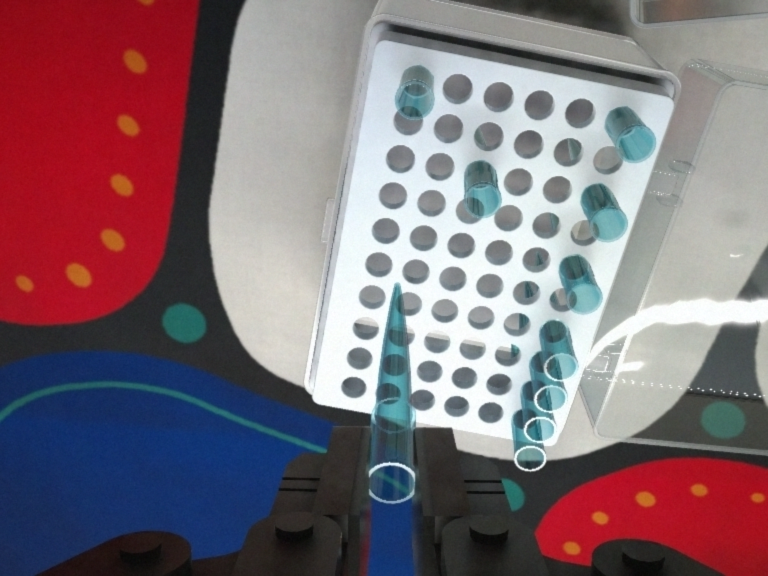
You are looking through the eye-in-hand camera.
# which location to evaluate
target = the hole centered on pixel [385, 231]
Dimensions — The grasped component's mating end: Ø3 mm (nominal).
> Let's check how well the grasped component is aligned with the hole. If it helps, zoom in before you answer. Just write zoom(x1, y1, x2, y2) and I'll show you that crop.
zoom(320, 190, 490, 360)
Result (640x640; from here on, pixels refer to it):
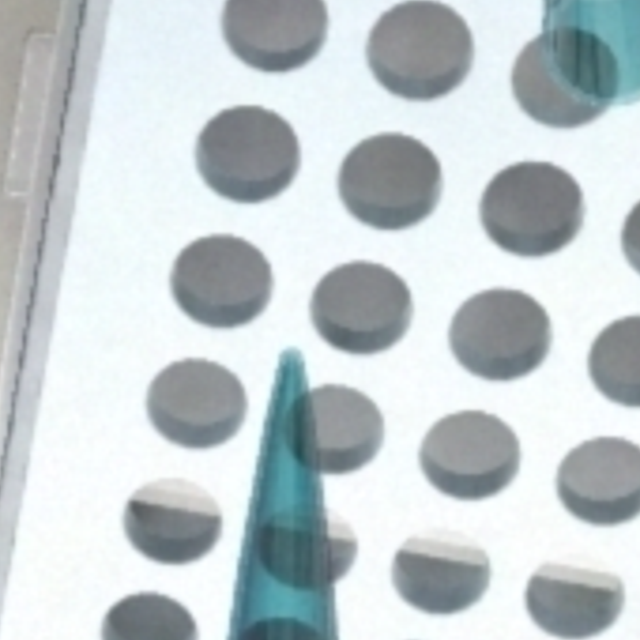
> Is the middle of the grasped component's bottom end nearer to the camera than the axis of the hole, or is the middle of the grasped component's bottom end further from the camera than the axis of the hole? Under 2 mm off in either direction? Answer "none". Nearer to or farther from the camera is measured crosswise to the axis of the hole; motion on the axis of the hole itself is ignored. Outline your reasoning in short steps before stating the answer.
Leading end at (291, 357), hole at (247, 154)
Gap along the axis ≈ 32.3 mm
Pushed straight in, it lands at (308, 153)
Its miss has a component of 6.7 px nearer to the camera
Scale that way ≈ 12.6 px/mm
Offset = 6.7 / 12.6 = 0.5 mm
Answer: none
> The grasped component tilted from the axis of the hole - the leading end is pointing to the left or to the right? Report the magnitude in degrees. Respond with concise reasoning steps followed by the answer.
Leading end at (291, 357)
30 mm back along its center line: (284, 610)
If it were straight, that would be at (270, 604)
The difference has a component of 13.7 px to the right
At about 17.89 px/mm, that's 13.7 / 17.89 = 0.8 mm
Its rear end leans asin(0.8 / 30) = 2° that way, so its leading end points to the left
Answer: 2 degrees left
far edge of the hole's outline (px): (243, 201)
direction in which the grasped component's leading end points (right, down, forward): [0.03, -0.47, 0.88]
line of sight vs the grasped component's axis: 28 degrees
